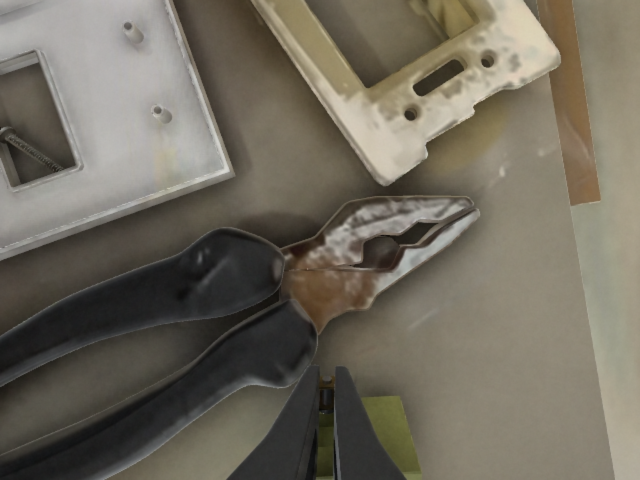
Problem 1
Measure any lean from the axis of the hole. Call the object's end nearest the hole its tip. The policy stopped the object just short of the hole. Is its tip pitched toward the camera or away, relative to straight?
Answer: Its tip is pitched toward the camera.

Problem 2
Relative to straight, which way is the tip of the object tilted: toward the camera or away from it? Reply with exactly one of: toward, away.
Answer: toward

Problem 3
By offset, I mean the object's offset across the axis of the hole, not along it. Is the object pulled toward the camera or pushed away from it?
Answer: pulled
